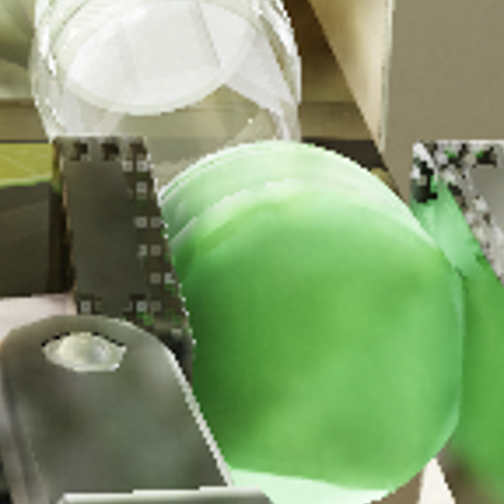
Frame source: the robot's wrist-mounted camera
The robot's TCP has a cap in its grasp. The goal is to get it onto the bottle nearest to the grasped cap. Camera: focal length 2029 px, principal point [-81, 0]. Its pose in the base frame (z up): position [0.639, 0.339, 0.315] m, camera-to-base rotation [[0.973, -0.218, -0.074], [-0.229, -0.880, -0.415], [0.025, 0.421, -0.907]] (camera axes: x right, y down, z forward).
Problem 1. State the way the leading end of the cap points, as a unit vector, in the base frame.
[-0.03, -0.26, -0.96]
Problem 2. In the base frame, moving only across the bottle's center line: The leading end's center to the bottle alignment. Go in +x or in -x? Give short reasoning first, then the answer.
Move right ≈ -3.2 mm, along [1.00, 0.09, 0.00]
Move away from the camera ≈ -7.3 mm, along [0.09, -1.00, 0.00]
x: -3.2 × 1.0 + -7.3 × 0.09 = -3.9 mm
So: -x
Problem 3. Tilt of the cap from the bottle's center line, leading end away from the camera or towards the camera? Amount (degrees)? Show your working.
If it were straight, the cap would be seen about 35° from end-on
It's seen about 20° from end-on
Its rear end leans 35 - 20 = 15° towards the camera, so its leading end points away from the camera
So: Away, 15 degrees
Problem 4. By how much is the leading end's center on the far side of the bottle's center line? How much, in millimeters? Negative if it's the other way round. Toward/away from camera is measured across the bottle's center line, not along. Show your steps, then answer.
Leading end at [271, 288], bottle at [193, 169]
Gap along the axis ≈ 9.4 mm
Pushed straight on, it lands at [251, 228]
Its miss has a component of 73.0 px away from the camera
Scale that way ≈ 9.95 px/mm
Offset = 73.0 / 9.95 = 7.3 mm
So: 7.3
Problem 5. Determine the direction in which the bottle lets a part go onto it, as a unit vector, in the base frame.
[0.00, 0.00, -1.00]
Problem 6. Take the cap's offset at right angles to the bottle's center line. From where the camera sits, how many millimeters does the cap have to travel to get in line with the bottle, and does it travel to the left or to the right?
3.2 mm, to the left
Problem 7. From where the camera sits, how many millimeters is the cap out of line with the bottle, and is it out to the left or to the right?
3.2 mm, to the right
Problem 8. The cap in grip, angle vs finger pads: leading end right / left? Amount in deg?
0 degrees
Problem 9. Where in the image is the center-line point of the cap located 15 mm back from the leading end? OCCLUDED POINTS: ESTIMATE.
[304, 349]
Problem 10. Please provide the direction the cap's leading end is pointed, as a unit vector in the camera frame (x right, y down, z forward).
[0.01, -0.17, 0.99]
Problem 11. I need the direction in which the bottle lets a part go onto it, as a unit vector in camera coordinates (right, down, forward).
[-0.03, -0.42, 0.91]
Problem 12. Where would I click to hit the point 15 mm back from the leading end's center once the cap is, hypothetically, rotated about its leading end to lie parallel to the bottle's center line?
[307, 397]
